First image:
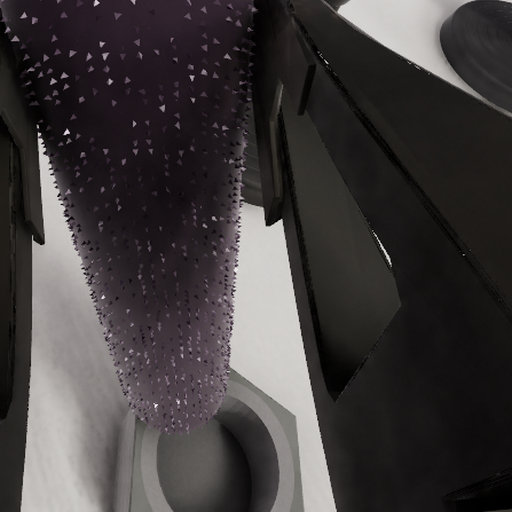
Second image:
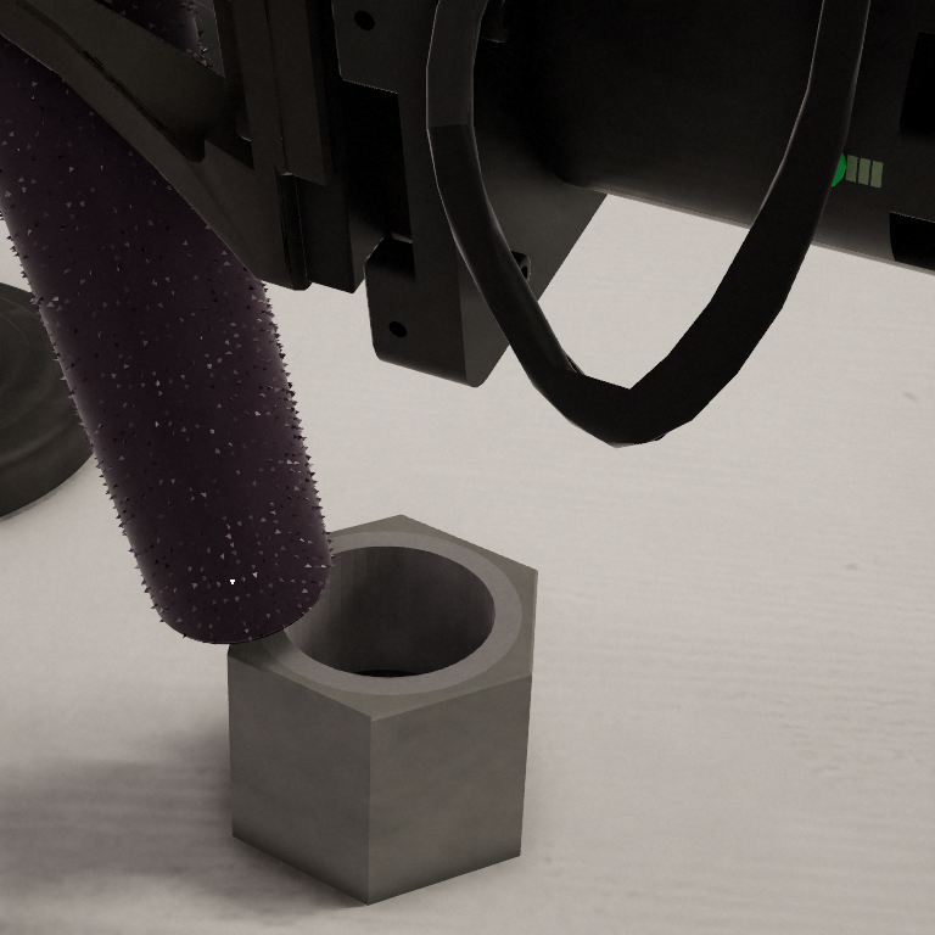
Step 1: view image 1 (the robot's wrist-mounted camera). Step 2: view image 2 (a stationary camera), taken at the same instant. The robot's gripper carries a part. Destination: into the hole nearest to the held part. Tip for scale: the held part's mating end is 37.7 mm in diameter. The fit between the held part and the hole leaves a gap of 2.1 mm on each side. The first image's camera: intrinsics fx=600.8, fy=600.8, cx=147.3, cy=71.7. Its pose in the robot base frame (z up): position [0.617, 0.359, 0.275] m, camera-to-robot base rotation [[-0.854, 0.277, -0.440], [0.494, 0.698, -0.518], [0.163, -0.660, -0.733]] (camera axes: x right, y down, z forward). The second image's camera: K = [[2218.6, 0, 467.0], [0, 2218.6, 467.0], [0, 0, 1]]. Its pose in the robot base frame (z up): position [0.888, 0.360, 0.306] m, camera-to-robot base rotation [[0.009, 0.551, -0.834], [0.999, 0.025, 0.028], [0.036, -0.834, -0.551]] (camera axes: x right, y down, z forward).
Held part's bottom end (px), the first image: (175, 377)
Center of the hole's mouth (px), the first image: (218, 461)
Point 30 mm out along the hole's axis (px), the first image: (243, 442)
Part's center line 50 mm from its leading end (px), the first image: (167, 312)
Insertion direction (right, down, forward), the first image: [-0.16, 0.66, 0.73]
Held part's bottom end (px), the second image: (242, 578)
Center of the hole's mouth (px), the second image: (387, 609)
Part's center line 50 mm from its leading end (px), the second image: (179, 382)
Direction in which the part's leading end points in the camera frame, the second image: [0.15, 0.72, 0.68]
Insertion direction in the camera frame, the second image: [-0.04, 0.83, 0.55]
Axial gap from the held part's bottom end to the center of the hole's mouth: 8.0 mm
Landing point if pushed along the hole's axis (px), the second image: (243, 612)
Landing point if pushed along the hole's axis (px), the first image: (170, 384)
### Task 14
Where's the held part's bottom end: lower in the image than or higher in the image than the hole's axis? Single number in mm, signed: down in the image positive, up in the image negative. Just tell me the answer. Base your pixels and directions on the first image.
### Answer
-22.8
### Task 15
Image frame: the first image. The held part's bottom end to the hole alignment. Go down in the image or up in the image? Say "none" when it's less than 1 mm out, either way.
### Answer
Down
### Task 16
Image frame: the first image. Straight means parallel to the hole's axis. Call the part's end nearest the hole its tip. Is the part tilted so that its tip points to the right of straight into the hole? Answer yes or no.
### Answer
yes
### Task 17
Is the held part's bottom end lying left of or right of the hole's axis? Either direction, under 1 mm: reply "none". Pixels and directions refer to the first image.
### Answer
Left
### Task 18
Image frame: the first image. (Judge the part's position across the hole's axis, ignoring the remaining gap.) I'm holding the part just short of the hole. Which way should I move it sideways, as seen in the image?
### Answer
Right.
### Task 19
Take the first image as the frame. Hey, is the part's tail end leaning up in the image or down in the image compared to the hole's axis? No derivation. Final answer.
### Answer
Up
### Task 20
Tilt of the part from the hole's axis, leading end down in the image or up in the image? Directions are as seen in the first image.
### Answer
Down
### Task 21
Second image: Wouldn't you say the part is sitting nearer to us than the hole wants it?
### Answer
Yes
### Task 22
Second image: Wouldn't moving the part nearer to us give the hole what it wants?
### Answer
No
